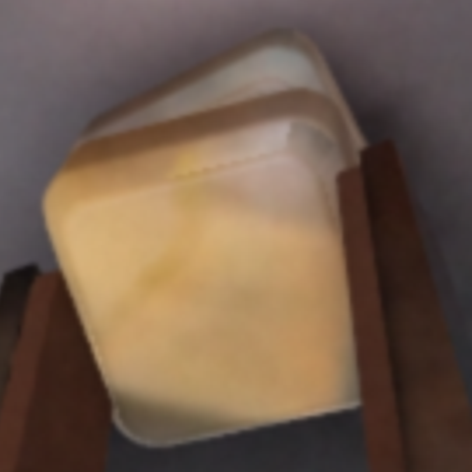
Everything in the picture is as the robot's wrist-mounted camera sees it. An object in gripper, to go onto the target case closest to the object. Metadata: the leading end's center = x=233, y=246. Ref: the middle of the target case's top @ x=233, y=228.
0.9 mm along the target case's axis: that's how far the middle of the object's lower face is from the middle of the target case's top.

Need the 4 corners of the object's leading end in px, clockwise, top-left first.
x=54, y=147, x=332, y=74, x=413, y=345, x=140, y=406

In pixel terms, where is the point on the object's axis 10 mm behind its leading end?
x=222, y=287

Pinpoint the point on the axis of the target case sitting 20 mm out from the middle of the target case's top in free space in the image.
x=212, y=308

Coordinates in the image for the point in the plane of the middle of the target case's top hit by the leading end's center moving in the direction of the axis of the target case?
x=234, y=243

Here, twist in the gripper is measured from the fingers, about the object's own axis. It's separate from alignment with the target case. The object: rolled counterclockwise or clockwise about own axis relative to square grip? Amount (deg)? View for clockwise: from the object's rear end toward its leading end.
clockwise, 5°

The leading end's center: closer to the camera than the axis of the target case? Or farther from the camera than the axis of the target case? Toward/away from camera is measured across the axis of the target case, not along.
farther

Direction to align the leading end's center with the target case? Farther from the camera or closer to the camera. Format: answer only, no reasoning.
closer

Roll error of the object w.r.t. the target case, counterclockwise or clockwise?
clockwise

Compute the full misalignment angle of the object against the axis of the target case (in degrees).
2°
